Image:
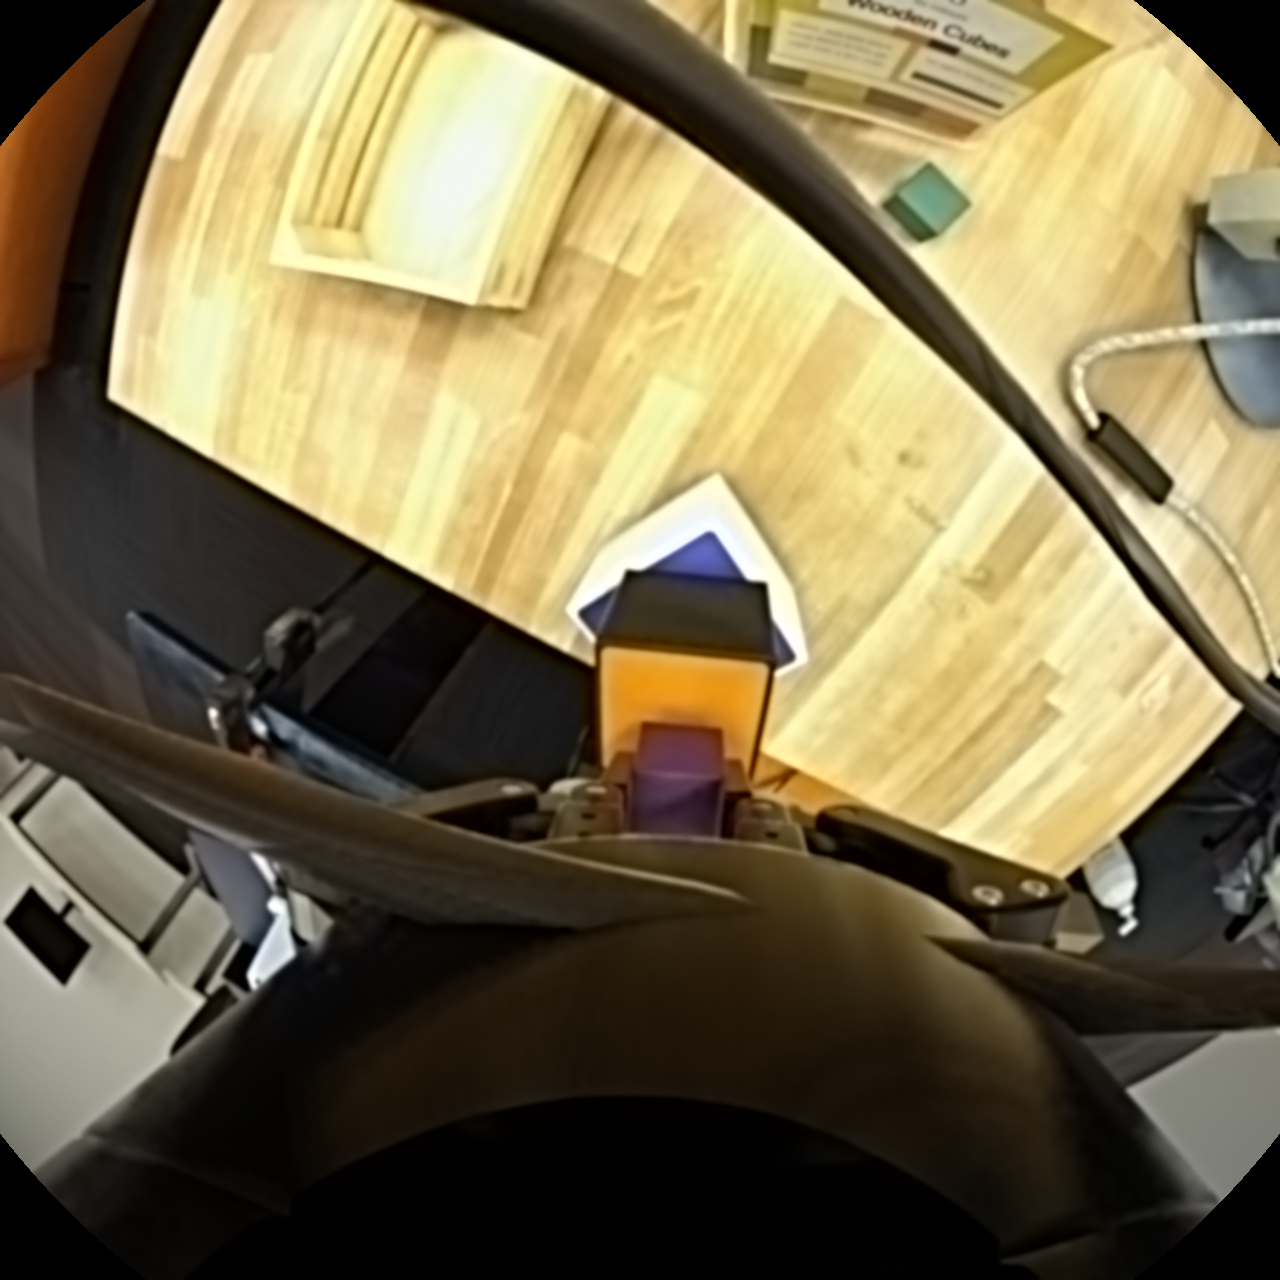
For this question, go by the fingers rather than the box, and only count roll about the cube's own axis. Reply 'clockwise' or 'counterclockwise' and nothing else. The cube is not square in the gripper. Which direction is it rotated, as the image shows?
clockwise
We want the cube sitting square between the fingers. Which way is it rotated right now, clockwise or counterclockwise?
Right now it's rotated clockwise, by 2°.
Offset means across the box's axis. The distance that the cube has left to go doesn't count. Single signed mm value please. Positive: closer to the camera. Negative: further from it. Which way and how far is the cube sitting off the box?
-9.0
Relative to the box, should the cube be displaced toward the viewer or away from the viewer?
Toward the viewer
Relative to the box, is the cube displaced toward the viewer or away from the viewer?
Away from the viewer
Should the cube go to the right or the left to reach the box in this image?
The left
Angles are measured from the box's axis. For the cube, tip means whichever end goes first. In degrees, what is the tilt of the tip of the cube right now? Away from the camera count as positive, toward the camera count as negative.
+6°
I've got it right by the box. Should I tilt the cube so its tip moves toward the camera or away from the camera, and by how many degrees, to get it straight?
Tip toward the camera, 6°
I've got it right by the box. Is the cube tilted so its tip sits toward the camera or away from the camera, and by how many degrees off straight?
Tip away from the camera, 6°
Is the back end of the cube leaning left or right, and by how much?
Right, 3°
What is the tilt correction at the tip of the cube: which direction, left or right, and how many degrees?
Right, 3°
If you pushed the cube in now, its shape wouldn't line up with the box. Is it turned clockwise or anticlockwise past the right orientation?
It's turned clockwise past it.
